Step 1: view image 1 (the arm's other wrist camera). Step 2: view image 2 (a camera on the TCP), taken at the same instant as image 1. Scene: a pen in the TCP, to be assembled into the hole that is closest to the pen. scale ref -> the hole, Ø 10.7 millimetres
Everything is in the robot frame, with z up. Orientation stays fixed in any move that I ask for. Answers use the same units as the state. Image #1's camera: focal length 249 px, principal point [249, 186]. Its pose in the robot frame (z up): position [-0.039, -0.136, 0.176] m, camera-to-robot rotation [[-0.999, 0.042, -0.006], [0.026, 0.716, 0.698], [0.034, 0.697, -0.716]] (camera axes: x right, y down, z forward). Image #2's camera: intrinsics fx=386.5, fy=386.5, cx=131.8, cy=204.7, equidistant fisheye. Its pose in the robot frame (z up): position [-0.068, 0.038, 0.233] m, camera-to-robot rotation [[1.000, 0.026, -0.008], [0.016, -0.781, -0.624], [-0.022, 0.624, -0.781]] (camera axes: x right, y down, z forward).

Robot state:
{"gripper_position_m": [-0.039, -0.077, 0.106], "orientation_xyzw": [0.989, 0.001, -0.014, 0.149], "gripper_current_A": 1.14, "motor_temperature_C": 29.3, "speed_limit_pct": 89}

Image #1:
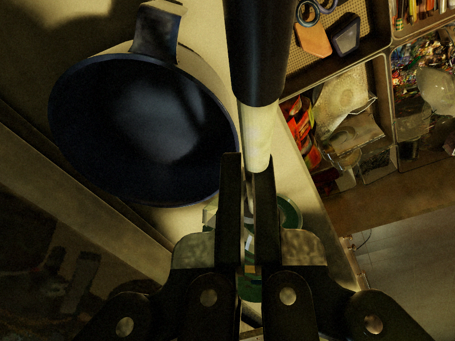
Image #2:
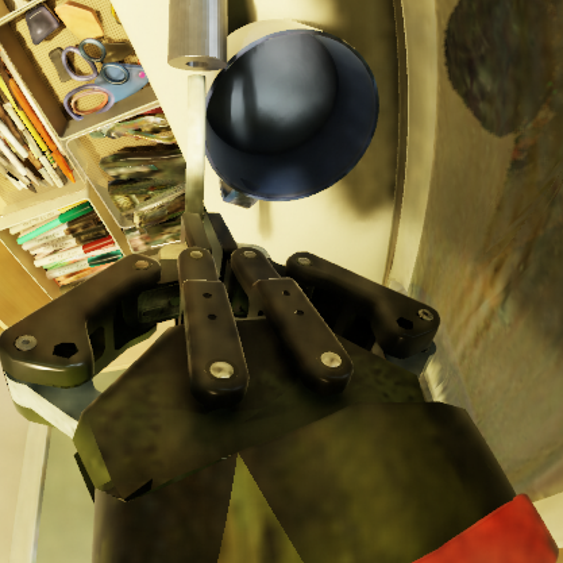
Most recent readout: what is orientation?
[0.989, 0.001, -0.014, 0.149]
